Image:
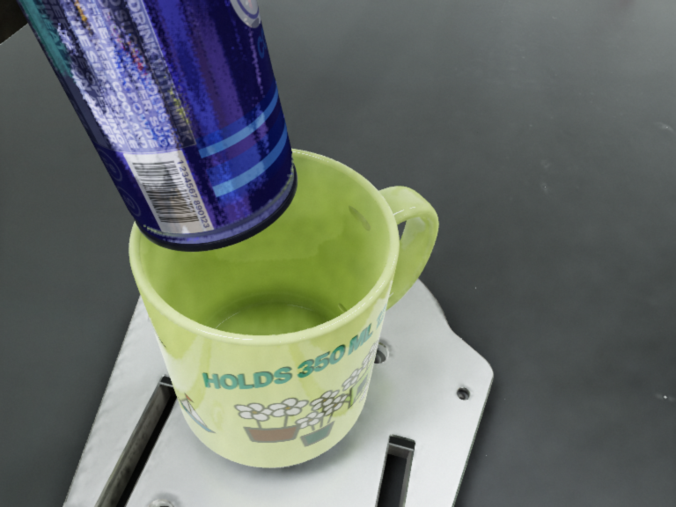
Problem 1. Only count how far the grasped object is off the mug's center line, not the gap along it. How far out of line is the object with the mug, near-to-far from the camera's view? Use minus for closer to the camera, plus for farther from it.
+8.3 mm
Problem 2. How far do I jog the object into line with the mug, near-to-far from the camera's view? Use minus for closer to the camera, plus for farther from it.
-8.3 mm
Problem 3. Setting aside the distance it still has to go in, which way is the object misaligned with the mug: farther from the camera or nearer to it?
Farther
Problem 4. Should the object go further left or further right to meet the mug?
right
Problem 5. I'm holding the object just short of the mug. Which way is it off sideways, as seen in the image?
Left.
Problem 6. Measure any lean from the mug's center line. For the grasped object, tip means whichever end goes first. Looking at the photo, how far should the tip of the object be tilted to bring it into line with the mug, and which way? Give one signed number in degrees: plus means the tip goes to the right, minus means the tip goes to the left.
-10°
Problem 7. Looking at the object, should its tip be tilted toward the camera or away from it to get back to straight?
away
